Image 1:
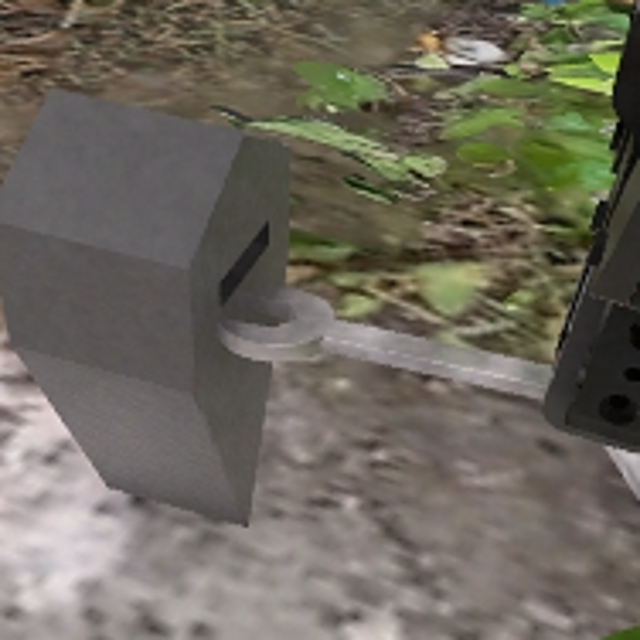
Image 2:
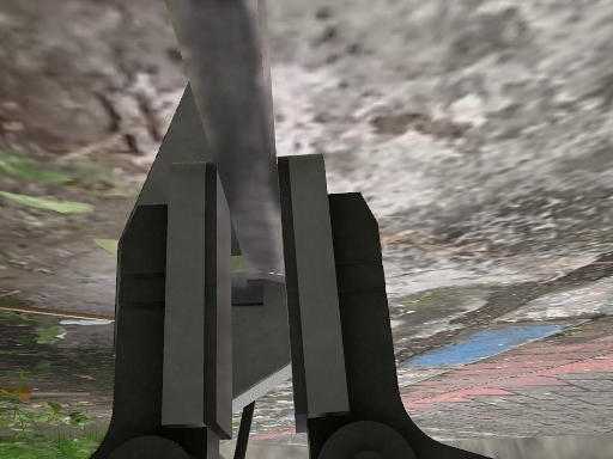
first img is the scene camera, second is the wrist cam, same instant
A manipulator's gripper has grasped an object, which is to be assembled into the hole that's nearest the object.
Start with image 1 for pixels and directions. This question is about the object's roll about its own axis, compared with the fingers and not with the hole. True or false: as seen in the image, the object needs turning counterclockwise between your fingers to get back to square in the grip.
True
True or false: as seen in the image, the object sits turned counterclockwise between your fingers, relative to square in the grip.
False
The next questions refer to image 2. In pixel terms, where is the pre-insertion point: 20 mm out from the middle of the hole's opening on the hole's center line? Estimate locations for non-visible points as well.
(205, 276)
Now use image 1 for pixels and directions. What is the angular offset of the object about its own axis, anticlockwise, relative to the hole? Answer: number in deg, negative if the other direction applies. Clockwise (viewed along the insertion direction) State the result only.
-7.8
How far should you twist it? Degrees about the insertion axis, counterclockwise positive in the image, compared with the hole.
+7.8
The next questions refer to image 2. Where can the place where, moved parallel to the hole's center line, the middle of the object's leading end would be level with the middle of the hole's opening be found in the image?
(268, 284)
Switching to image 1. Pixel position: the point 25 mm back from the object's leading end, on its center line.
(350, 339)
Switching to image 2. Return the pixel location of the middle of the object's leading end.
(267, 282)
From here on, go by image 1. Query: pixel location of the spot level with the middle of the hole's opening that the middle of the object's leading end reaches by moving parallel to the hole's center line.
(217, 309)
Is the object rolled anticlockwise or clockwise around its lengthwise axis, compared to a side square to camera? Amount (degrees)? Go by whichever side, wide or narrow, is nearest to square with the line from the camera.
31.6° anticlockwise
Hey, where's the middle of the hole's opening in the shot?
(245, 262)
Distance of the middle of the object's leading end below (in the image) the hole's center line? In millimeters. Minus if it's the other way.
+10
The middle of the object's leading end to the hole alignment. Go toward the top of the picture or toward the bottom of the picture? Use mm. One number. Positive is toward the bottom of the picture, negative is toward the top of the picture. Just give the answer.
-10
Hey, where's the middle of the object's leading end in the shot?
(227, 312)
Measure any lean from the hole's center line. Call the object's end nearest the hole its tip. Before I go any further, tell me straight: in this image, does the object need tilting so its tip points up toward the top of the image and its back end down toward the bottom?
Yes
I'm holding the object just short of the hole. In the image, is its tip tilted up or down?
Down
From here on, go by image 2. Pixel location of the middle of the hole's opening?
(214, 294)
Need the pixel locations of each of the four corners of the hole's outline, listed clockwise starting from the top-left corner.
(164, 283), (263, 280), (263, 305), (164, 308)
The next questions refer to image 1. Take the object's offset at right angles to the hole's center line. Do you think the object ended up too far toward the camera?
Yes
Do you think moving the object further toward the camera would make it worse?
Yes
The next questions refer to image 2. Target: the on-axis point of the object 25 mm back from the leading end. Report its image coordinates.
(263, 260)
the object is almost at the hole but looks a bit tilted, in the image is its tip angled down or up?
its tip is angled up.
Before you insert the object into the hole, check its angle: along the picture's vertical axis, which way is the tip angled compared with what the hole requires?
Up
